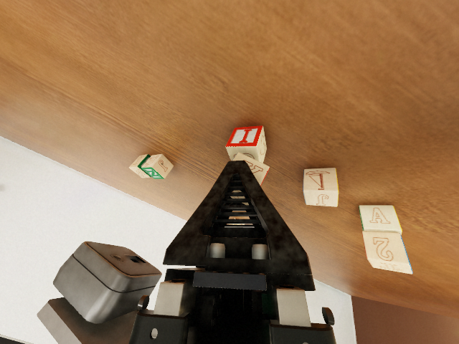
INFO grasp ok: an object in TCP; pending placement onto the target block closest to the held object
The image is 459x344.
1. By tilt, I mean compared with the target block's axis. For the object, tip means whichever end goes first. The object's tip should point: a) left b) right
a

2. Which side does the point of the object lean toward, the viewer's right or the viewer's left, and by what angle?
The viewer's right, 11.2°

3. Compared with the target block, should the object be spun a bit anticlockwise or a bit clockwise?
anticlockwise

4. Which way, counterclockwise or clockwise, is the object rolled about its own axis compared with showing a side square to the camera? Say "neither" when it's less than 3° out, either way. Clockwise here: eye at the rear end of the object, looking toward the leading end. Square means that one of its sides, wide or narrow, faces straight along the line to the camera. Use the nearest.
Counterclockwise

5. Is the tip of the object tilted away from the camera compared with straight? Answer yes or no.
no

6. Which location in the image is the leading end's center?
(251, 167)

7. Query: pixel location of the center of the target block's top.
(243, 158)

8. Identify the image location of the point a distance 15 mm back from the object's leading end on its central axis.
(243, 180)

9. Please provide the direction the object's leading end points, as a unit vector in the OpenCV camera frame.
[0.50, -0.76, 0.42]

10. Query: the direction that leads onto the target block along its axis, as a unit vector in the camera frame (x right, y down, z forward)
[0.31, -0.76, 0.56]

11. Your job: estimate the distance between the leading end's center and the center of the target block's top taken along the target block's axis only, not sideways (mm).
6.8

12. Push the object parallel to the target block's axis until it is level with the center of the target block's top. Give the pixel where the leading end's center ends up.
(253, 162)

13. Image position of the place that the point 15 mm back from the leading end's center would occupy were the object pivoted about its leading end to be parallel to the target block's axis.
(247, 180)
